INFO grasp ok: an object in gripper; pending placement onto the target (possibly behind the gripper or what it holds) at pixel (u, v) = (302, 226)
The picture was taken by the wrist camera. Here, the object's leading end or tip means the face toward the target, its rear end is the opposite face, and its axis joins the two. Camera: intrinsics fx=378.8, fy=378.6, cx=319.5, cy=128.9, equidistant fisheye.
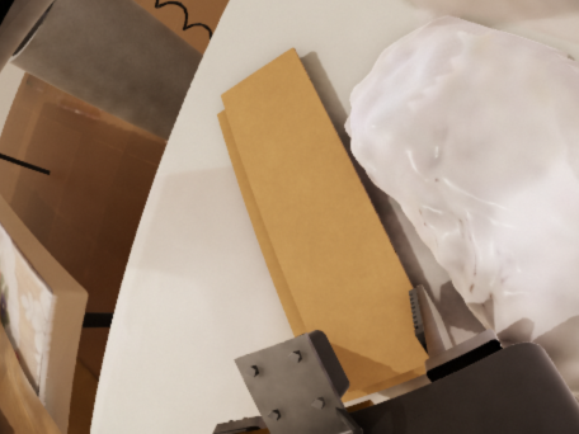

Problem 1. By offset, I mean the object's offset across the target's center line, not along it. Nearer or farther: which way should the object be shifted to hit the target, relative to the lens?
Farther
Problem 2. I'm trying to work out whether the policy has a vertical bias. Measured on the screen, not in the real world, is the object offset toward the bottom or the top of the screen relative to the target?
Top
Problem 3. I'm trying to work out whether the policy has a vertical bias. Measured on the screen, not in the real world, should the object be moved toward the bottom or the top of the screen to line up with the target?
Bottom
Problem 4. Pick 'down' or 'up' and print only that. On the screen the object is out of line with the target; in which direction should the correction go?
down
